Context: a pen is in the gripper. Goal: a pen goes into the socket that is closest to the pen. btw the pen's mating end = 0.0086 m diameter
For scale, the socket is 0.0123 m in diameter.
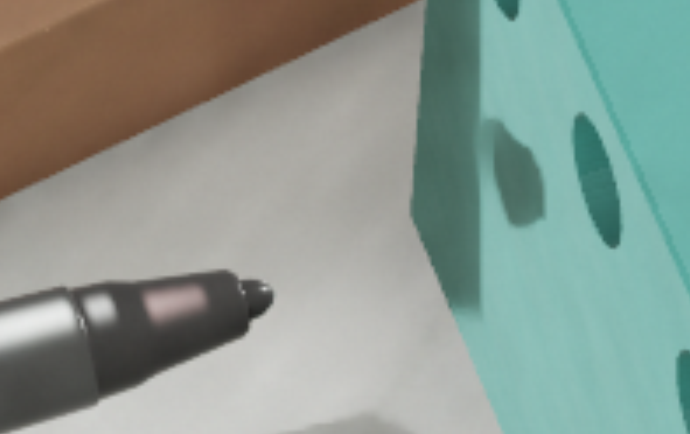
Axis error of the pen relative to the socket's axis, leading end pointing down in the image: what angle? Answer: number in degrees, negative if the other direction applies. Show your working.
Leading end at (273, 292)
20 mm back along its center line: (51, 353)
If it were straight, that would be at (52, 350)
The difference has a component of 3.4 px down in the image
At about 11.7 px/mm, that's 3.4 / 11.7 = 0.3 mm
Its back end leans asin(0.3 / 20) = 1° that way, so its leading end points up in the image
Final answer: -1
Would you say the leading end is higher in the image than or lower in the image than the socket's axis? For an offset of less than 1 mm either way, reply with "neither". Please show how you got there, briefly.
Leading end at (273, 292), socket at (596, 180)
Gap along the axis ≈ 30.7 mm
Pushed straight in, it lands at (607, 205)
Its miss has a component of 26.2 px down in the image
Scale that way ≈ 11.48 px/mm
Offset = 26.2 / 11.48 = 2.3 mm
Final answer: Lower
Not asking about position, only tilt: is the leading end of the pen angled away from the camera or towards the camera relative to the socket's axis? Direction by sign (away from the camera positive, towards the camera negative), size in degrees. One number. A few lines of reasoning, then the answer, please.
If it were straight, the pen would be seen about 78° from end-on
It's seen about 80° from end-on
Its back end leans 80 - 78 = 2° away from the camera, so its leading end points towards the camera
Final answer: -2
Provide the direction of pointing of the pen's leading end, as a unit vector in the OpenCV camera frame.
[0.95, -0.25, 0.19]
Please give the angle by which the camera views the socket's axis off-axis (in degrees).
76
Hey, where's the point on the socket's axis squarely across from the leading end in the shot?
(263, 267)
